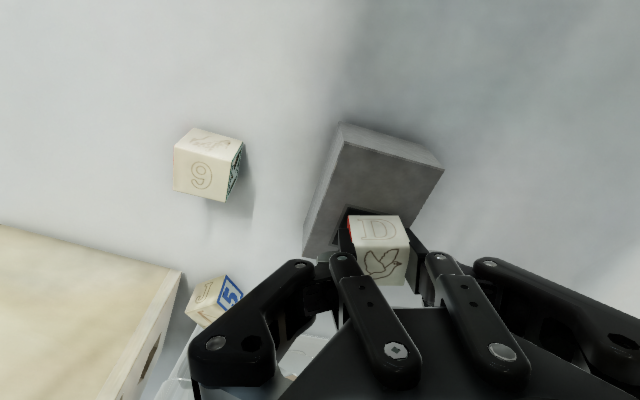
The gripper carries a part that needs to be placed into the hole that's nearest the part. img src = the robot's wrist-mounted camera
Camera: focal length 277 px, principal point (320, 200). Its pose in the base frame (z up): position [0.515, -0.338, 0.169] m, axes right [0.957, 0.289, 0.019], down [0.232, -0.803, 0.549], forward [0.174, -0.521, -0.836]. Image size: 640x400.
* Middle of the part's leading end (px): (370, 234)
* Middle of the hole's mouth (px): (362, 231)
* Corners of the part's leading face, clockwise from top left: (347, 214), (398, 214), (392, 252), (345, 252)
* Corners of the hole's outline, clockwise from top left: (347, 206), (396, 218), (376, 253), (331, 243)
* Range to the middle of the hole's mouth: 17.9 cm
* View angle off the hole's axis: 41 degrees
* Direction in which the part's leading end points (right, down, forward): [0.00, -0.50, 0.87]
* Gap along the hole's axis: 1.7 mm
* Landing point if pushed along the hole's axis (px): (370, 232)
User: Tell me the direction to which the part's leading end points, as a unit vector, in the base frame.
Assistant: [0.04, -0.05, -1.00]
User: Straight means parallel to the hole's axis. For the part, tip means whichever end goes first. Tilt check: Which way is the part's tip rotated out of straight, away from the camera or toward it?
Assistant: The tip is rotated 4° away from the camera.
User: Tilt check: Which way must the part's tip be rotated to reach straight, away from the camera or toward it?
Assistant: The tip must be rotated 4° toward the camera.
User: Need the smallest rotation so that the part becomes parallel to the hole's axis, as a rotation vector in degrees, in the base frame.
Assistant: [3, 2, 0]
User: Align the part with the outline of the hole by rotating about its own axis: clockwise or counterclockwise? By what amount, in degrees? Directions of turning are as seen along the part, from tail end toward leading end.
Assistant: 17 degrees clockwise
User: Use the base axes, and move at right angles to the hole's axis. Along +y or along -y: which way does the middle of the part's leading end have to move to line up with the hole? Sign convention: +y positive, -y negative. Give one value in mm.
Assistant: -0.7
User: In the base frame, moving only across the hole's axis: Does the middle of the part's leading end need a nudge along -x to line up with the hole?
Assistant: Yes
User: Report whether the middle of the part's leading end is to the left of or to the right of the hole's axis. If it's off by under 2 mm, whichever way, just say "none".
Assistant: Right
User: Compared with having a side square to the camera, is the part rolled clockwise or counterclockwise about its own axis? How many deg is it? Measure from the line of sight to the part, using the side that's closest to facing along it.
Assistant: 16 degrees clockwise
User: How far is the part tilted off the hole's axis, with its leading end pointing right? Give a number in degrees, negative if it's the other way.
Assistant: 0
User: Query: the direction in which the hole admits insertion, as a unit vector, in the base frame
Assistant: [0.00, 0.00, -1.00]
